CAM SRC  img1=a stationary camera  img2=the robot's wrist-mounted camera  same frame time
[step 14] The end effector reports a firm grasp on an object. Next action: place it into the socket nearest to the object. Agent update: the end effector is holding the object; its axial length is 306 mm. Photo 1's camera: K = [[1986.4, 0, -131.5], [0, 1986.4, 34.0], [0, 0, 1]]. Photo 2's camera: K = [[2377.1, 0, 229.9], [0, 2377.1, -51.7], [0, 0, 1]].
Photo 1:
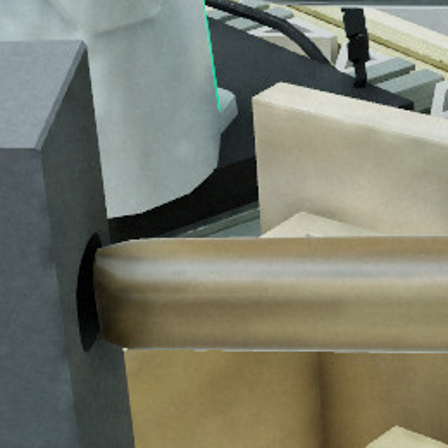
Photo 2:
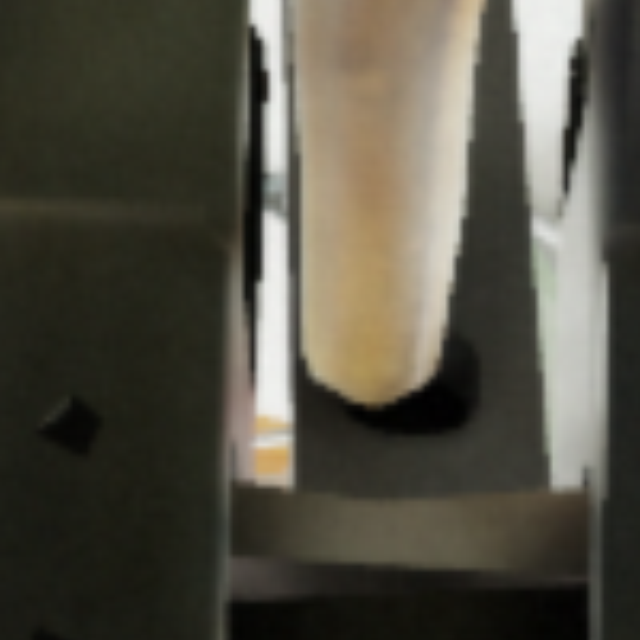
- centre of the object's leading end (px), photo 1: (101, 294)
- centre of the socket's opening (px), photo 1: (91, 291)
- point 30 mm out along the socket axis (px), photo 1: (318, 297)
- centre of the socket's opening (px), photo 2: (408, 378)
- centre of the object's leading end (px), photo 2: (372, 352)
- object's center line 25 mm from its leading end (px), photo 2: (377, 276)
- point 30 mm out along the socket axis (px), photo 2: (421, 283)
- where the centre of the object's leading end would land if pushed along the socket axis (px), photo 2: (372, 353)
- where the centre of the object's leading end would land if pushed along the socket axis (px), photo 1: (99, 294)
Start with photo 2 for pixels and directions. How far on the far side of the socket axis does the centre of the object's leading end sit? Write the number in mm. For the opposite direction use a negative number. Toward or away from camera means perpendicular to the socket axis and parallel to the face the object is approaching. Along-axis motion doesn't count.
2.6
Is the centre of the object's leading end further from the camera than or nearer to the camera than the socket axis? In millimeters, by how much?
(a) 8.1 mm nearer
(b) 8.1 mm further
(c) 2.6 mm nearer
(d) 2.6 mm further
d
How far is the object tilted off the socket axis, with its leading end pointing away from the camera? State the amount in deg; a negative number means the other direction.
1.3
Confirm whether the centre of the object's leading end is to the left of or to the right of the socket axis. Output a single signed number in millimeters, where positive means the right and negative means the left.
-4.7
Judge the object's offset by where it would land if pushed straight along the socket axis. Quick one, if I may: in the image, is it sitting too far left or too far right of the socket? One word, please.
left
